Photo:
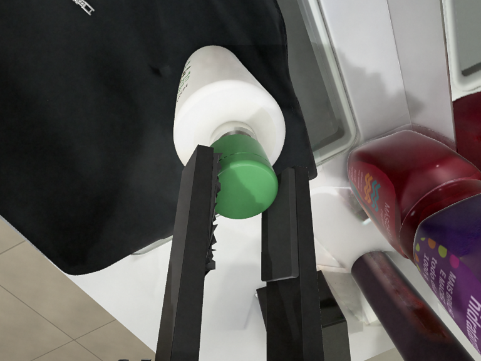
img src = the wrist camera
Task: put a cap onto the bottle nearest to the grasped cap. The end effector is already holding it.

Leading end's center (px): [234, 162]
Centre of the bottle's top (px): [235, 149]
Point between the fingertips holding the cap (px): [243, 171]
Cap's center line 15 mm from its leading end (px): [239, 179]
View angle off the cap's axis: 33°
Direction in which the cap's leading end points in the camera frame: [-0.17, -0.57, 0.80]
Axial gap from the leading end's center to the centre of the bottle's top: 14.2 mm
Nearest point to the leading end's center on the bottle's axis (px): [239, 160]
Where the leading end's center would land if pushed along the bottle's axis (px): [231, 151]
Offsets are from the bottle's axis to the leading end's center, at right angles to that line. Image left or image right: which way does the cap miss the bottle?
Image left
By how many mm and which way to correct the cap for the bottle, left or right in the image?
2.5 mm right
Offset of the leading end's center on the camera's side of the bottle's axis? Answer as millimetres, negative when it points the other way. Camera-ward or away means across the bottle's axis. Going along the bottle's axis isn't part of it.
-0.2
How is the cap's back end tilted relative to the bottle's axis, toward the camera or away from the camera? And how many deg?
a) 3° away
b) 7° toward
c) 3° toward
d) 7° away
d
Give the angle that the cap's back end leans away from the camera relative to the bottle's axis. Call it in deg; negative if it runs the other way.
7
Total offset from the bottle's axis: 2.5 mm
